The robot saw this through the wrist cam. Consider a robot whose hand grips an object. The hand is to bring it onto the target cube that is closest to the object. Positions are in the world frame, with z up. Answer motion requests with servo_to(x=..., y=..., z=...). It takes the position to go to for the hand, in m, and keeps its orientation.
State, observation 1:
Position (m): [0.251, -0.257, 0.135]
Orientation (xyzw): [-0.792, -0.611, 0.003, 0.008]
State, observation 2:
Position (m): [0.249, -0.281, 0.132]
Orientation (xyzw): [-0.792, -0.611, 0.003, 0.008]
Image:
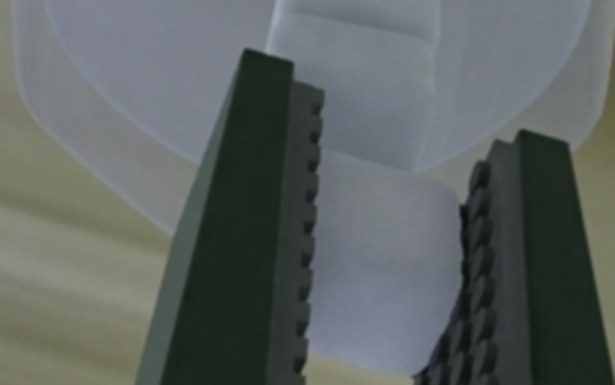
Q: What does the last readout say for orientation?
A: [-0.792, -0.611, 0.003, 0.008]
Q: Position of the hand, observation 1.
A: [0.251, -0.257, 0.135]
